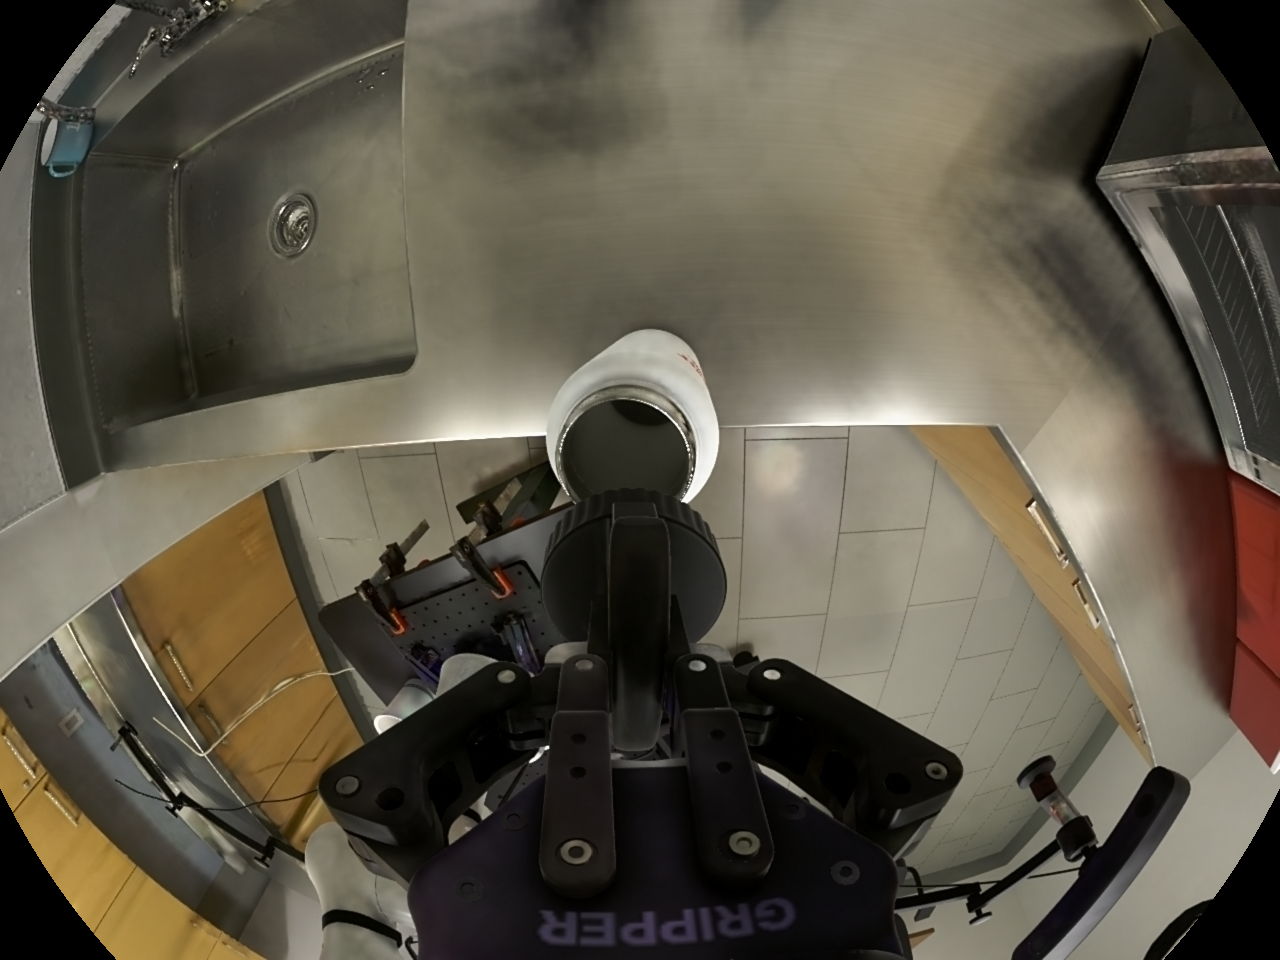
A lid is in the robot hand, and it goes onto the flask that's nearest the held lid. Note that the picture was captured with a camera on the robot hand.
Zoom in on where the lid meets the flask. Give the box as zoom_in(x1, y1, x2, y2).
zoom_in(340, 270, 830, 760)
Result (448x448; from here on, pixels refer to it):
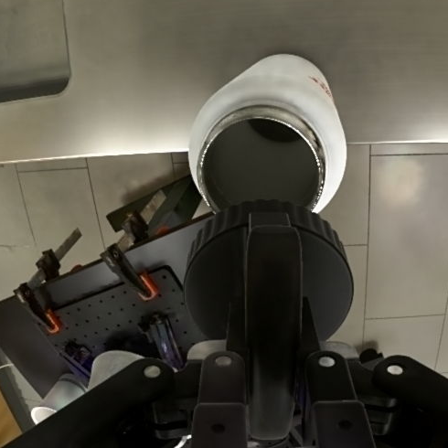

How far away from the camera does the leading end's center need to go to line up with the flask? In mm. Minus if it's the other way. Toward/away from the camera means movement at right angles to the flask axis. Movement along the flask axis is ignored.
-28

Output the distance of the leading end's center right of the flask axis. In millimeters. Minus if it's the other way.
13

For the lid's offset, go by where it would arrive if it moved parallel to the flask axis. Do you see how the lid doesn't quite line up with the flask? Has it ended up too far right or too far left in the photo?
It's ended up too far right.

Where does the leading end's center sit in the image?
x=267, y=269

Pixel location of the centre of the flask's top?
x=259, y=176

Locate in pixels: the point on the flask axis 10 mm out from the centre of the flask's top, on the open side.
x=257, y=183

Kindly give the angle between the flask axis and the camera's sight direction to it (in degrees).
20

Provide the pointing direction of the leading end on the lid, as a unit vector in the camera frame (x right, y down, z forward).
[-0.02, -0.38, 0.93]

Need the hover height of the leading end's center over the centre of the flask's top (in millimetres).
37

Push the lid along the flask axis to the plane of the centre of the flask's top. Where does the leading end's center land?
x=273, y=232

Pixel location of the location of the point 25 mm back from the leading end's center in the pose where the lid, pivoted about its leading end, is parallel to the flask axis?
x=261, y=302
